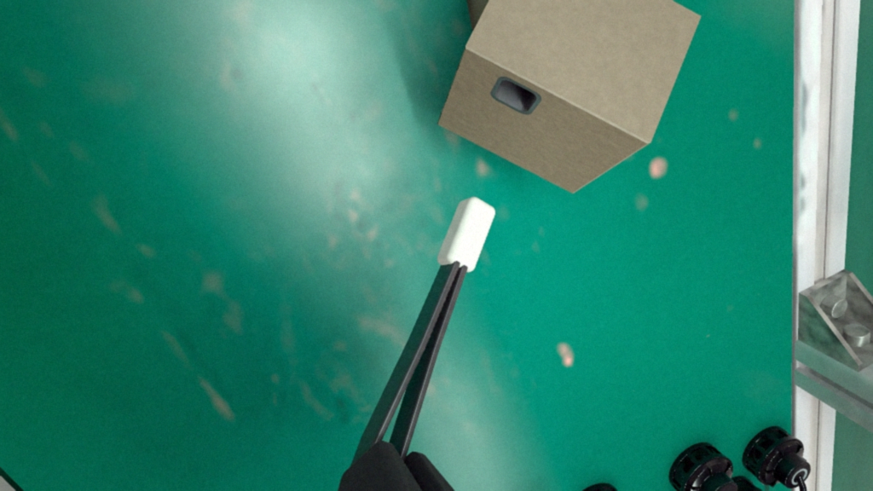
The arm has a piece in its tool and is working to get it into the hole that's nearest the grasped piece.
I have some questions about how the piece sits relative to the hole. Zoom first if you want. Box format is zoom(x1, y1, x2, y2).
zoom(350, 20, 660, 330)
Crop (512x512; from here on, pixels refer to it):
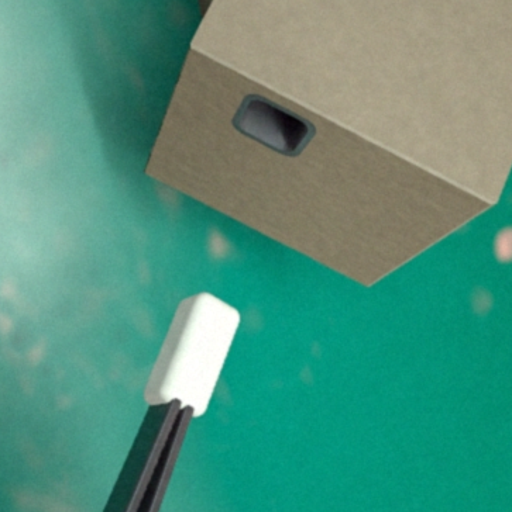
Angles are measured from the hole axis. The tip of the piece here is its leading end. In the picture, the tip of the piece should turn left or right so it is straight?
right
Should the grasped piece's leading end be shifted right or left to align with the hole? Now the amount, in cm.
left, 0.35 cm
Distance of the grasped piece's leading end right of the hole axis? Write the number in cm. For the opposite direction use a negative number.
+0.35
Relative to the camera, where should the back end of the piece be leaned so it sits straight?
Away from the camera
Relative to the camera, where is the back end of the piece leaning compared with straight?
Toward the camera
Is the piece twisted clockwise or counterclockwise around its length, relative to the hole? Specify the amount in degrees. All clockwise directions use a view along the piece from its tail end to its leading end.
clockwise, 17 degrees
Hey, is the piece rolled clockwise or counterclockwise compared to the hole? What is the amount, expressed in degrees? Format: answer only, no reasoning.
clockwise, 17 degrees
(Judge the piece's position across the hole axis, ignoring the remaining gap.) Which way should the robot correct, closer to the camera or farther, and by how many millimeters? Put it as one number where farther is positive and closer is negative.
-4.0 mm
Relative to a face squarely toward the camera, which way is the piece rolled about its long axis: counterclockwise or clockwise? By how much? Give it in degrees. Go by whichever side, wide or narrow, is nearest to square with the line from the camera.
clockwise, 24 degrees
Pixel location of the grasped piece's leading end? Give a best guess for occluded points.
[212, 303]
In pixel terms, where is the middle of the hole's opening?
[272, 126]
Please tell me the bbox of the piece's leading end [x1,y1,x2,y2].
[178, 286, 246, 320]
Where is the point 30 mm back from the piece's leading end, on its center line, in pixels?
[144, 475]
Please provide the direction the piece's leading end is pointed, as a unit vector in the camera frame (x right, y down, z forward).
[0.36, -0.89, 0.28]
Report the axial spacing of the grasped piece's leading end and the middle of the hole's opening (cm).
3.07 cm
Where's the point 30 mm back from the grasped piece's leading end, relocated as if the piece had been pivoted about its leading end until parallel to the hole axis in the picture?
[132, 472]
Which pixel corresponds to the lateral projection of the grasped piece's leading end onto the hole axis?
[195, 287]
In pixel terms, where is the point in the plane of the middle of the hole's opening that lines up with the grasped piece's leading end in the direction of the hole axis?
[286, 147]
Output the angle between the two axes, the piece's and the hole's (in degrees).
5 degrees
